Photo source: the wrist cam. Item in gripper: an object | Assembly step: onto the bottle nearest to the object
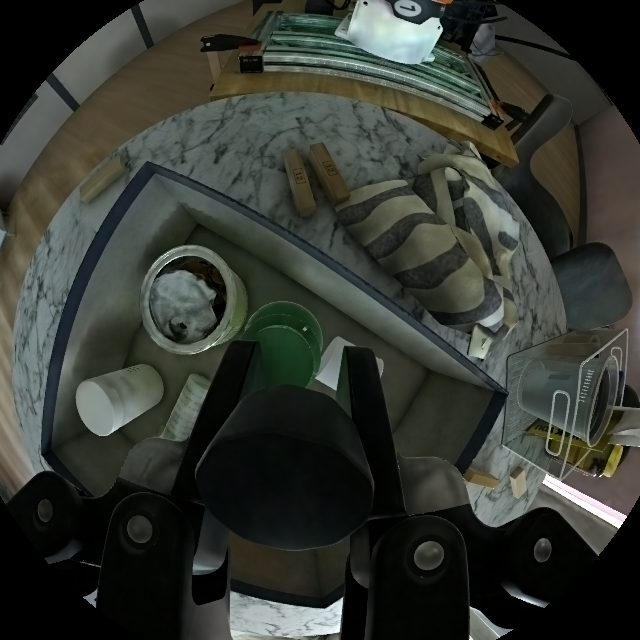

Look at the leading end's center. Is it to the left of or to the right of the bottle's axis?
Right
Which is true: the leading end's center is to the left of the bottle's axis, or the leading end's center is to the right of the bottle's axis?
Right
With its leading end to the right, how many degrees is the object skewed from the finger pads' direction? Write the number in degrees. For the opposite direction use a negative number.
0.8
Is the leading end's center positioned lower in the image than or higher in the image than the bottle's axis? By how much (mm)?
9 mm lower
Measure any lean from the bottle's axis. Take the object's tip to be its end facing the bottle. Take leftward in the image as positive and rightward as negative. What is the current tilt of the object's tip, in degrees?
-6.9°
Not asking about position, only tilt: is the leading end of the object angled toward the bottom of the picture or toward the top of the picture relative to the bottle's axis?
Up
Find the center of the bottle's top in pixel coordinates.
(276, 364)
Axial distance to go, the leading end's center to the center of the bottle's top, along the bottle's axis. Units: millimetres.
Unclear from nearly end-on: roughly 23 to 34 mm. A look from the side would settle it.
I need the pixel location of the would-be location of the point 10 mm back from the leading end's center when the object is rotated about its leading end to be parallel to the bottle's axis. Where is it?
(293, 477)
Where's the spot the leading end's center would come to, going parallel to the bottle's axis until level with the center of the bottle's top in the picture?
(289, 398)
